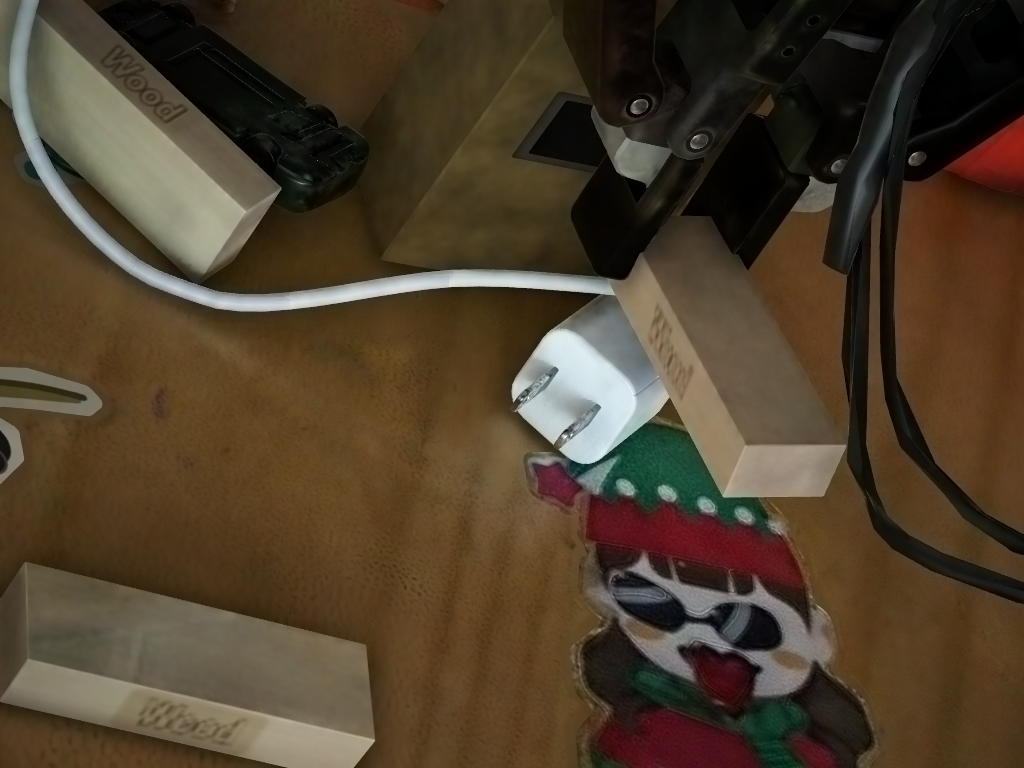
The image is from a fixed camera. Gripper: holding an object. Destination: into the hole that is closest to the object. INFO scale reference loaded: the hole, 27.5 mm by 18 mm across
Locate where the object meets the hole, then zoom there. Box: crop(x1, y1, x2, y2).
crop(400, 20, 990, 610)
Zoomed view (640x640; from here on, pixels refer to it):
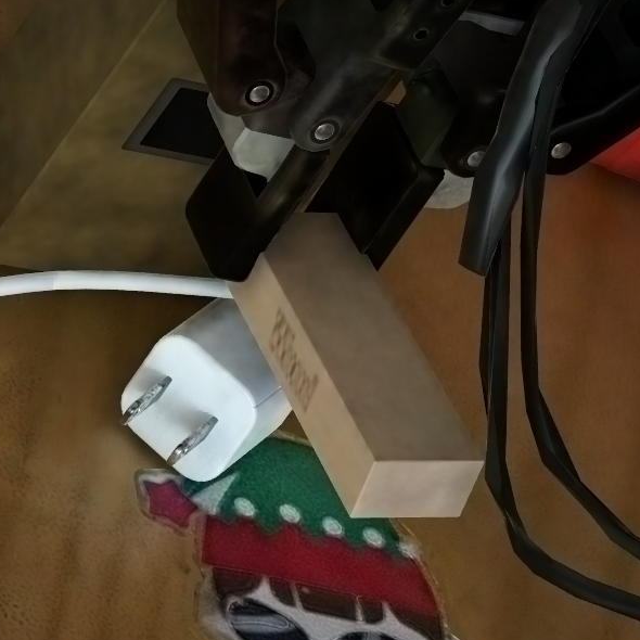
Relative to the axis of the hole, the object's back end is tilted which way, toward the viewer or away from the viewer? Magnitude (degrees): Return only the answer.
Toward, 6°
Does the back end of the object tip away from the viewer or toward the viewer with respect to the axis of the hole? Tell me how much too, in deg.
Toward, 6°
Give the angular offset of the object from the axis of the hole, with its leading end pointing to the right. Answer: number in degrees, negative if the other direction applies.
-8
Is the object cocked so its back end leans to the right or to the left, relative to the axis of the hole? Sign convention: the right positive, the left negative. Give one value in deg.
+8
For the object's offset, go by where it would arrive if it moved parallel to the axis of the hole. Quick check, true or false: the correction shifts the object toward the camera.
True
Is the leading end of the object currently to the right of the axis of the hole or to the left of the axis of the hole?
Right
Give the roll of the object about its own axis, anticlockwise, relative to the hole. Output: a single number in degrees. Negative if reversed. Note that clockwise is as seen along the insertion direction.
+9
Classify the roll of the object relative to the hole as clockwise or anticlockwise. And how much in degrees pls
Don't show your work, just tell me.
Anticlockwise, 9°
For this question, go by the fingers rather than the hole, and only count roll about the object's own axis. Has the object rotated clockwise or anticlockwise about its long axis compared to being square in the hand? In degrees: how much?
Anticlockwise, 9°
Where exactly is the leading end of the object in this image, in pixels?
x=279, y=239
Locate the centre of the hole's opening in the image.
x=216, y=127
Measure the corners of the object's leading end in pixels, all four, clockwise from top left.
x=237, y=209, x=344, y=212, x=321, y=267, x=215, y=266
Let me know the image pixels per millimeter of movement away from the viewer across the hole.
3.1
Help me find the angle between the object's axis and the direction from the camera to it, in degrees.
47°
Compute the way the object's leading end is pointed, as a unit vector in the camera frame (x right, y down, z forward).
[-0.33, -0.66, 0.68]
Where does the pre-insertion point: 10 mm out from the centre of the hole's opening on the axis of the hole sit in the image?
x=228, y=163
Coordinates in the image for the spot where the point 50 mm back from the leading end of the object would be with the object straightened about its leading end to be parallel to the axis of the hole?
x=342, y=433
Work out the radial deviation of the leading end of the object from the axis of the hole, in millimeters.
5.7 mm
